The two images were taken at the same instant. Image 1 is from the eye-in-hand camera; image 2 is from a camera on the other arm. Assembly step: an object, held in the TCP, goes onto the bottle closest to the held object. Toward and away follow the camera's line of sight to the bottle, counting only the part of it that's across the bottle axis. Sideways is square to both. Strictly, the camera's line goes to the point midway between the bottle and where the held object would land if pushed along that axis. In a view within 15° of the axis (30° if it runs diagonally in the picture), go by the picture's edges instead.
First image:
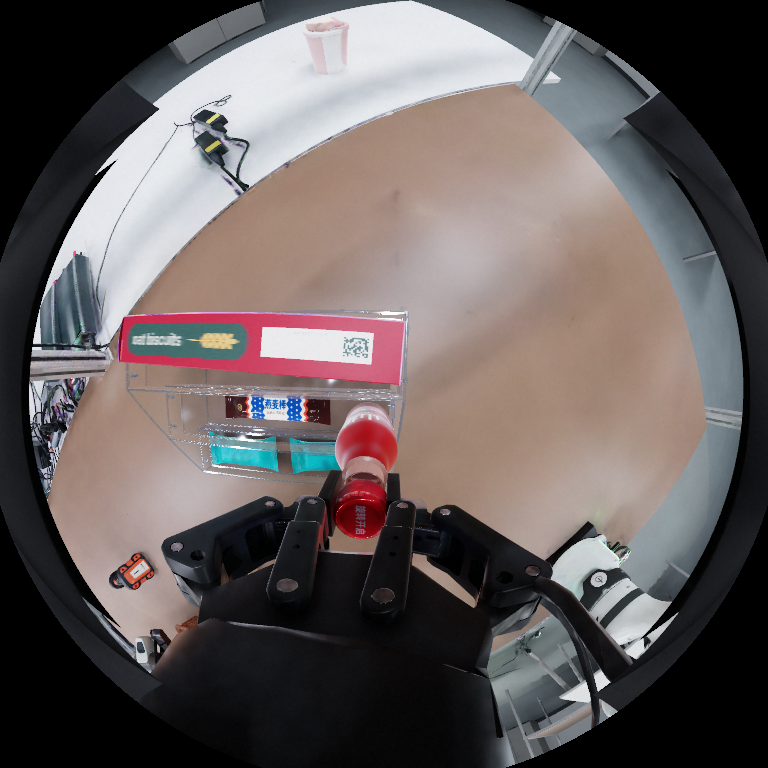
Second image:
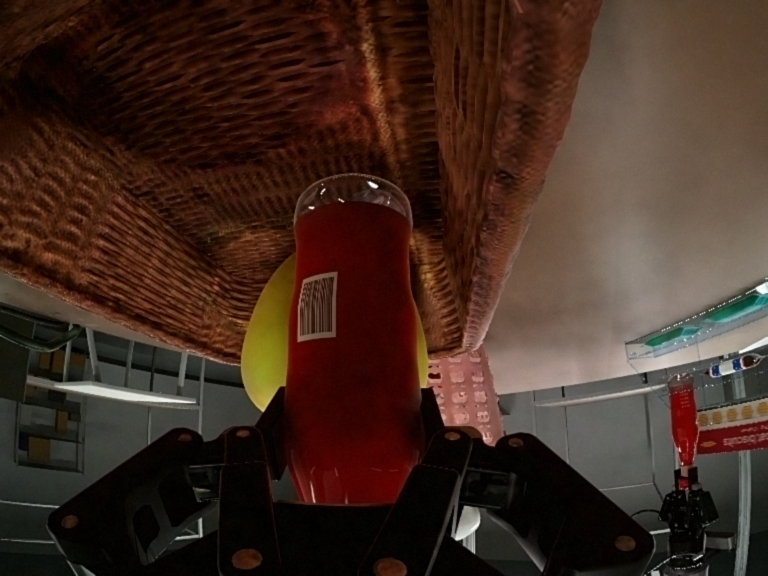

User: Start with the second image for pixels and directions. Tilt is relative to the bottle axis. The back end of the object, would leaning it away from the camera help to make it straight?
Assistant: Yes
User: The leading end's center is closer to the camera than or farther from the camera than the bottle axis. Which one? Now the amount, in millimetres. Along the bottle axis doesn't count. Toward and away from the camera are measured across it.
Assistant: 3.6 mm closer
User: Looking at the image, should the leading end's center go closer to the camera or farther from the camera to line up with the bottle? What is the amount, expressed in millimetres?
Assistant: 3.6 mm farther
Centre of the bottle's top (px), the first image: (363, 490)
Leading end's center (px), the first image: (362, 500)
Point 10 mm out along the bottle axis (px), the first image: (363, 498)
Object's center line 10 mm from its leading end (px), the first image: (361, 510)
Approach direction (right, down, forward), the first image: [-0.04, -0.07, 1.00]
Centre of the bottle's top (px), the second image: (687, 474)
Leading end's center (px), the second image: (686, 477)
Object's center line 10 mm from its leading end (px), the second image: (686, 483)
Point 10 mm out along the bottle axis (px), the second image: (687, 480)
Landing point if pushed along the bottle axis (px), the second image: (685, 475)
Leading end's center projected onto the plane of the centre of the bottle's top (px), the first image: (363, 497)
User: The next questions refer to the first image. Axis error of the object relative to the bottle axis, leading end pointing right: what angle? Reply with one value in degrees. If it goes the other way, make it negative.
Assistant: 1.5
